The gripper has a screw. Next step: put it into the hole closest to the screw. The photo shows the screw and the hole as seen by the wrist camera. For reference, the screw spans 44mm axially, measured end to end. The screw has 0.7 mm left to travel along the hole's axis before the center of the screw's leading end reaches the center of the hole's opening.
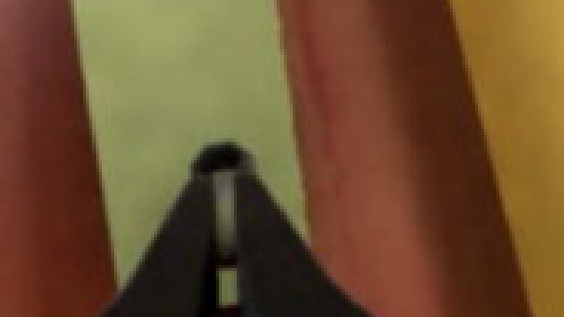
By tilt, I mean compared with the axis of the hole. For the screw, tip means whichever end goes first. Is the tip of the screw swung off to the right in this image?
Yes.

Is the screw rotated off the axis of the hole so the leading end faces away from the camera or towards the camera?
away

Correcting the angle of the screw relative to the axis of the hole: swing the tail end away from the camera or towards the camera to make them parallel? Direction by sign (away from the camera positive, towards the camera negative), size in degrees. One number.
8

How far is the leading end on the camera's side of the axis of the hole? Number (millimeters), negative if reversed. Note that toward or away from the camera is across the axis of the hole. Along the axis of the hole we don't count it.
-3

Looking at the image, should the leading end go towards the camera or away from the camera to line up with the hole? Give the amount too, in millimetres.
3 mm towards

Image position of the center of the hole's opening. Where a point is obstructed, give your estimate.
(223, 174)

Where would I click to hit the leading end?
(225, 193)

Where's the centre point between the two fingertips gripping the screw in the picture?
(224, 211)

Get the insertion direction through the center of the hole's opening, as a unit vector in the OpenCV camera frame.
[-0.10, -0.08, 0.99]

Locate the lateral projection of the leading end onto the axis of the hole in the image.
(223, 175)

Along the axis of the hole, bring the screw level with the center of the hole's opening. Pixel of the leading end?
(225, 191)

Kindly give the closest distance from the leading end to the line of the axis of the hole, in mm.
3
